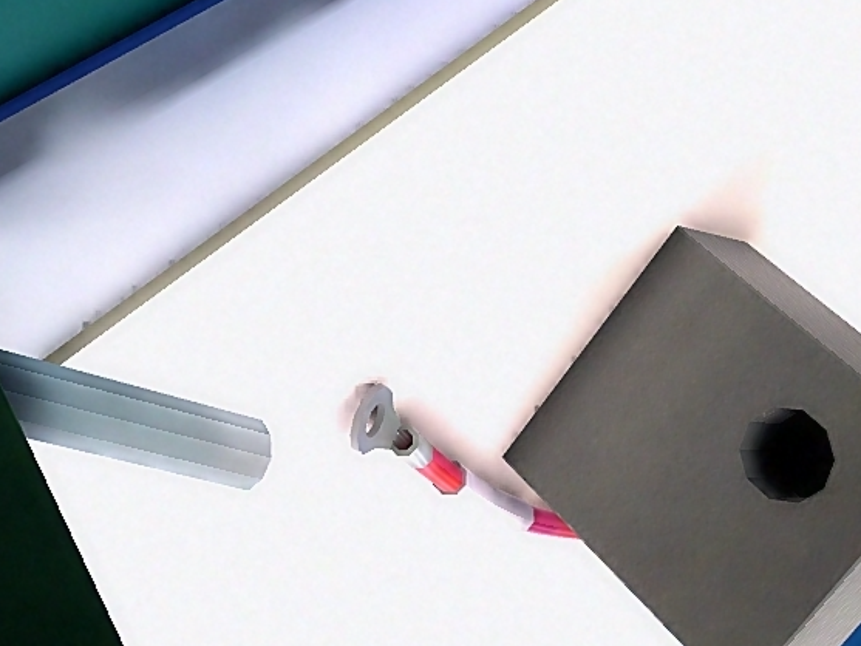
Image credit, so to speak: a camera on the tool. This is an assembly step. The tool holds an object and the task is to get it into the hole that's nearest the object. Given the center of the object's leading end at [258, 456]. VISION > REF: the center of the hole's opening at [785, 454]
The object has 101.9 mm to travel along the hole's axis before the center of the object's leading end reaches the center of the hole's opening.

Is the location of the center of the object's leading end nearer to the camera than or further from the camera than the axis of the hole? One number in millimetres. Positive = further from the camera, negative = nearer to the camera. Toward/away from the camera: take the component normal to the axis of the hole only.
0

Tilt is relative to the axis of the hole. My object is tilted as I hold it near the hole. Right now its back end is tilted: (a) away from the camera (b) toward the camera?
a

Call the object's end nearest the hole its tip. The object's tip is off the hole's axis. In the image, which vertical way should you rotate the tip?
Up

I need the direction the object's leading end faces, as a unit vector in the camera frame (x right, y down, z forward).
[0.80, 0.32, 0.51]

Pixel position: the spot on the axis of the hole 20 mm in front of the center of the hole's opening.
[717, 454]

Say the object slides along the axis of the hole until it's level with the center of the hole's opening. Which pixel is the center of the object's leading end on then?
[782, 454]

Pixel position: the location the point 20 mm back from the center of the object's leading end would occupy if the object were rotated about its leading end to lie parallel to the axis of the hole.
[68, 457]
